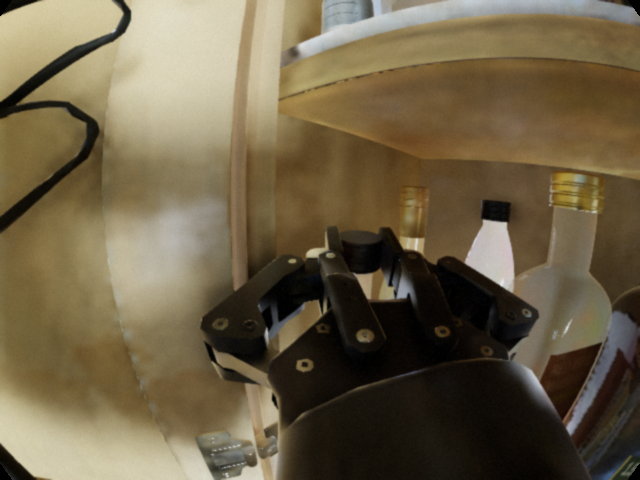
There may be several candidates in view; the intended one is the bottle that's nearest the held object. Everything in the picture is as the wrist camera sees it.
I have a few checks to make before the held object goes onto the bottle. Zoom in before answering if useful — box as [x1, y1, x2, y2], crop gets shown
[310, 210, 410, 310]
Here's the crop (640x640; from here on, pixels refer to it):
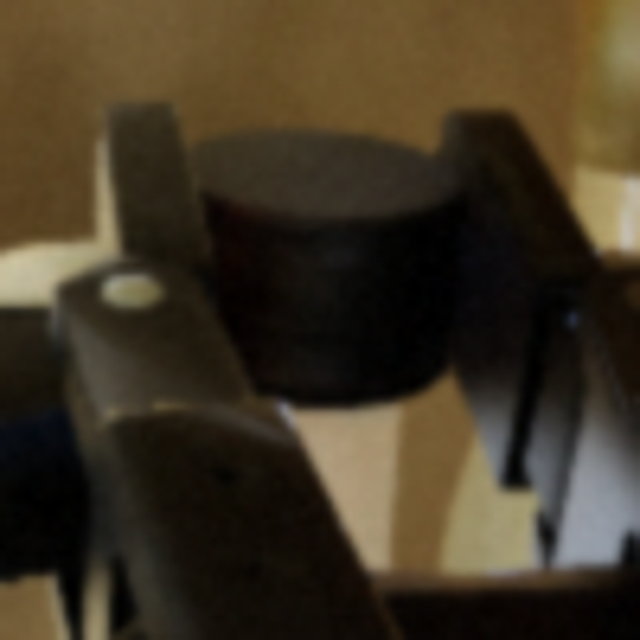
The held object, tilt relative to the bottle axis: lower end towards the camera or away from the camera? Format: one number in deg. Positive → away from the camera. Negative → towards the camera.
+8
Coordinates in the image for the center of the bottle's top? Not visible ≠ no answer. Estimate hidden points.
[279, 402]
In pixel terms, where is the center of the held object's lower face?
[304, 347]
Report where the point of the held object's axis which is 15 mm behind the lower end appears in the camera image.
[315, 207]
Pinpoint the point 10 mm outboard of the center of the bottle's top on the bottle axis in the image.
[284, 309]
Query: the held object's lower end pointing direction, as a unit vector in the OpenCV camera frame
[-0.02, 0.95, 0.32]
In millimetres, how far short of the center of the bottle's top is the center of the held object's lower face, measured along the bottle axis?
7 mm
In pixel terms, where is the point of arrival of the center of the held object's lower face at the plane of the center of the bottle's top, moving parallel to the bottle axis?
[300, 411]
